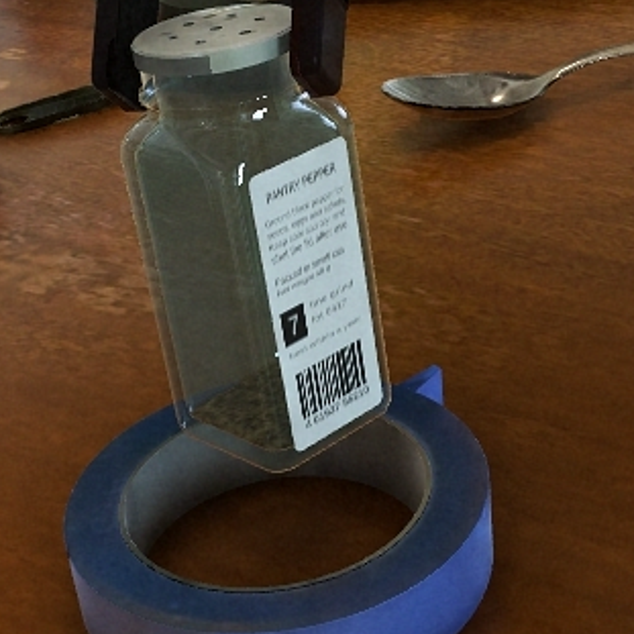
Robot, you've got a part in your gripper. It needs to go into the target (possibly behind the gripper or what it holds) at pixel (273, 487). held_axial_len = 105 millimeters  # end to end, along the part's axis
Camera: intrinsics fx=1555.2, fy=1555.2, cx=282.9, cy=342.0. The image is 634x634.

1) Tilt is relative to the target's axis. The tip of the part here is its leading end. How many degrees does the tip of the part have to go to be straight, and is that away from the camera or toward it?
5°, away from the camera
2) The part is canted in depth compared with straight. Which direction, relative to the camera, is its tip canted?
Toward the camera
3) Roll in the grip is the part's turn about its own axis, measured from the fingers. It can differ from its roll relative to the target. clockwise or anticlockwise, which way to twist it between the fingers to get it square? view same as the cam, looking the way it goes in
anticlockwise
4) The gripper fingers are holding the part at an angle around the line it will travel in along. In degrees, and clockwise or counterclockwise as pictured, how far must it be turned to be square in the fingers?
33 degrees, counterclockwise
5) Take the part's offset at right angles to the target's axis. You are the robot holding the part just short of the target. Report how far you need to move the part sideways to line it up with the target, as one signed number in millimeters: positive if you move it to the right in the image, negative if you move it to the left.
-6.1 mm
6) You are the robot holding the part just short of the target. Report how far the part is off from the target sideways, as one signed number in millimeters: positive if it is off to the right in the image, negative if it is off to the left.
+6.1 mm
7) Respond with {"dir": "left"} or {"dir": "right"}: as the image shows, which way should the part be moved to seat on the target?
{"dir": "left"}
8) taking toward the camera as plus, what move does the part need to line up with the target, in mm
+16.5 mm
